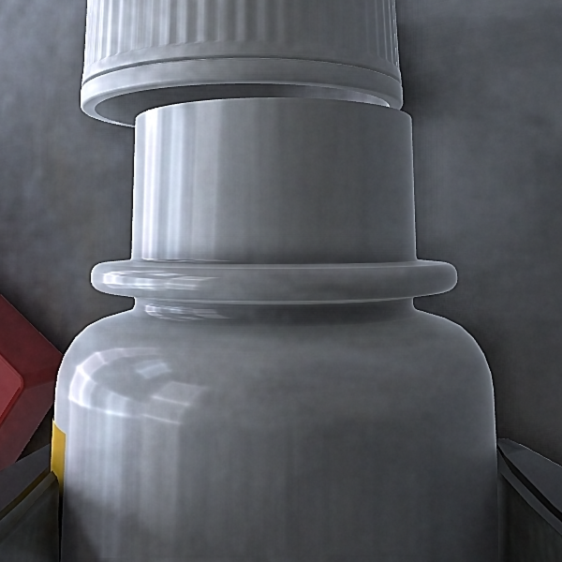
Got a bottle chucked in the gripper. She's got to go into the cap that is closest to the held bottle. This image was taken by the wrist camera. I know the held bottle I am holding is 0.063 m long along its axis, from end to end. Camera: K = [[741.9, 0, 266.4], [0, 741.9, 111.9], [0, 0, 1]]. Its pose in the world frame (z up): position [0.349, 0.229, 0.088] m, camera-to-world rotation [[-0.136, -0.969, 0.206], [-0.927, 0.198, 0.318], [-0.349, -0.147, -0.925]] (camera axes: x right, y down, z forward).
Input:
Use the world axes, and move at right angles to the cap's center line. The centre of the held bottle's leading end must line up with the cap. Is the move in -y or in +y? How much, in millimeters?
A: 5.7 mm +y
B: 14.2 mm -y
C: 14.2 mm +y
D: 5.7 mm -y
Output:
A
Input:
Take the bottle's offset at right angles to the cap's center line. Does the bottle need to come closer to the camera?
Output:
No.
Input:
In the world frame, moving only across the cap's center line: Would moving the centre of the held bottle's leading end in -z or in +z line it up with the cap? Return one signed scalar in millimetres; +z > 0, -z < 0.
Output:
-6.8
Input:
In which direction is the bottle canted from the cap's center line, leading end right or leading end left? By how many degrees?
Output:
1 degree right
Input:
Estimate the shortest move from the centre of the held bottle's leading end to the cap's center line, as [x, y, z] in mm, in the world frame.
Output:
[0.7, 5.7, -6.8]
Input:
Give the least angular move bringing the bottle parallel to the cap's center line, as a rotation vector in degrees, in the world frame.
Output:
[0, -1, 0]
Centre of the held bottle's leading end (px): (273, 123)
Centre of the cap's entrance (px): (243, 112)
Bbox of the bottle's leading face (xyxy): [135, 97, 410, 140]
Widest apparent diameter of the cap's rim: 294 px
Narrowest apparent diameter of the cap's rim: 49 px
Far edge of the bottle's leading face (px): (271, 140)
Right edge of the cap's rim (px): (388, 111)
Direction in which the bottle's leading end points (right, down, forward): [0.00, -0.99, 0.17]
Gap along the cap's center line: 2.4 mm
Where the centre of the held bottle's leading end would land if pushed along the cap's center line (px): (272, 97)
